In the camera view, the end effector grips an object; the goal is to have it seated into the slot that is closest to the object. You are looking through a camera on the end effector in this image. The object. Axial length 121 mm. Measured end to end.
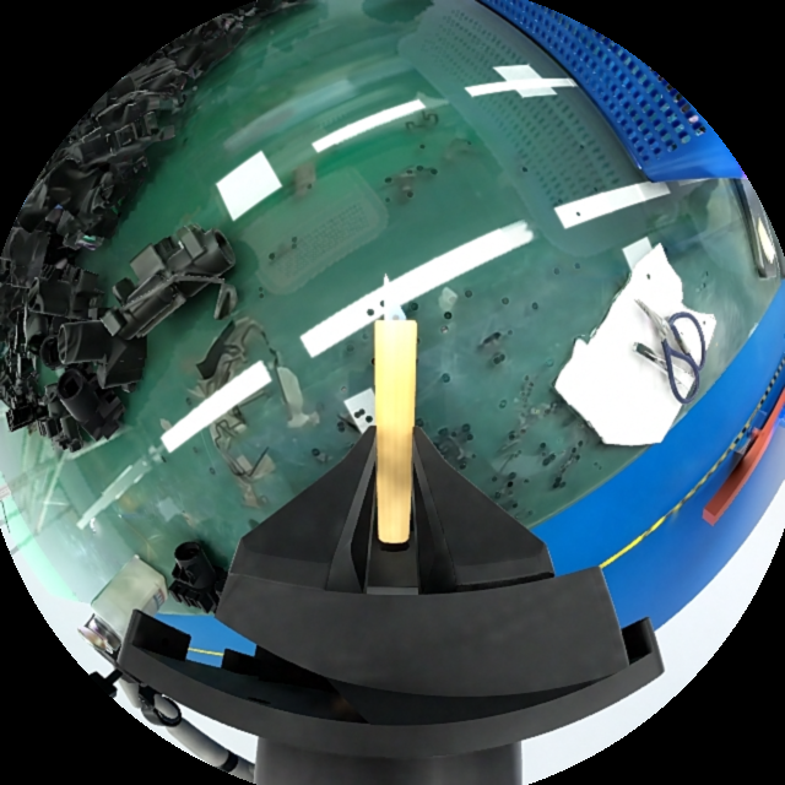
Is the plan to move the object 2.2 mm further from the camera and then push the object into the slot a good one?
No. That move goes the wrong way. Tilt the object's back end 16 deg nearer to the camera, pivoting on its leading end. Move the object 2.2 mm nearer to the camera. Then guide it straight in.
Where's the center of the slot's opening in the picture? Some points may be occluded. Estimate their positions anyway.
x=393, y=545
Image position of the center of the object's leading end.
x=393, y=539
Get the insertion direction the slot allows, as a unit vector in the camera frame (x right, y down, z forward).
[0.02, 0.85, 0.52]
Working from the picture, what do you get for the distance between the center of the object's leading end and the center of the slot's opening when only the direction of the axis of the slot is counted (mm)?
2.6 mm
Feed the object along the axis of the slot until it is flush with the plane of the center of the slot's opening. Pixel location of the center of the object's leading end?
x=393, y=542
